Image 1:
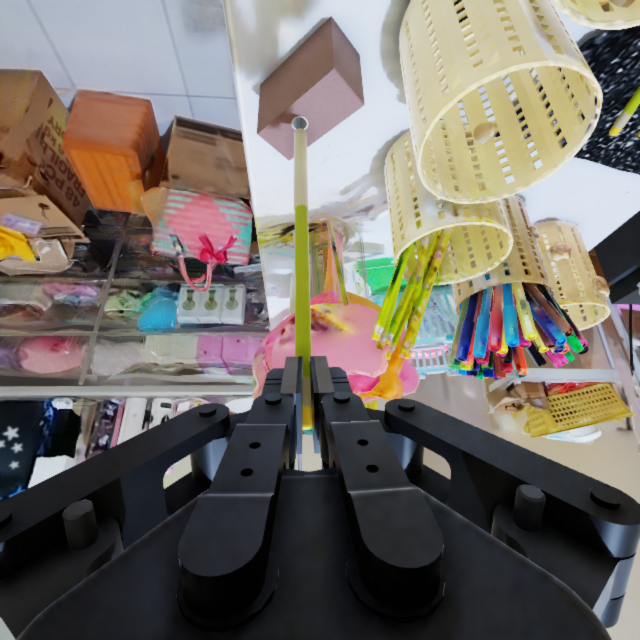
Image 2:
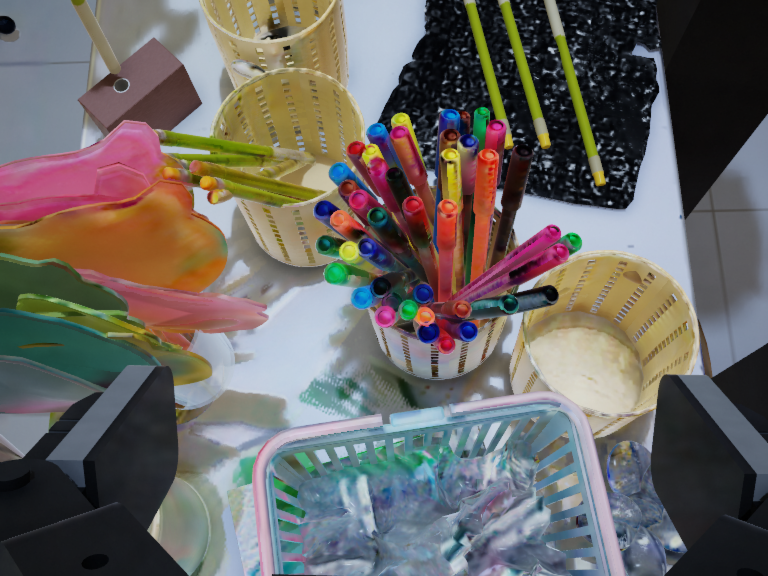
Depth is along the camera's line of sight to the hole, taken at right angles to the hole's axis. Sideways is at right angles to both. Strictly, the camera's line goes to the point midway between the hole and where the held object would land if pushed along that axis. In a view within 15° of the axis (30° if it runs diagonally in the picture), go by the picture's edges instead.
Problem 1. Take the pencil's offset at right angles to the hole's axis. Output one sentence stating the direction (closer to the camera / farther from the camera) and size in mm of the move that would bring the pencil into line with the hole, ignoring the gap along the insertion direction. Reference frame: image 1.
Move it 3 mm farther from the camera.
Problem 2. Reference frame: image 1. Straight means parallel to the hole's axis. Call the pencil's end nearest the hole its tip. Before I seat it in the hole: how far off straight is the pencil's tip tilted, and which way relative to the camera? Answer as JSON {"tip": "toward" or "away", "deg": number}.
{"tip": "away", "deg": 4}
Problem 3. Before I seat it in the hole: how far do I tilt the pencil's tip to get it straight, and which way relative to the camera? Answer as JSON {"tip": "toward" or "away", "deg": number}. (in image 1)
{"tip": "toward", "deg": 4}
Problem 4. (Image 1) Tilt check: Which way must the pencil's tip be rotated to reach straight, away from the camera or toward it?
The tip must be rotated 4° toward the camera.
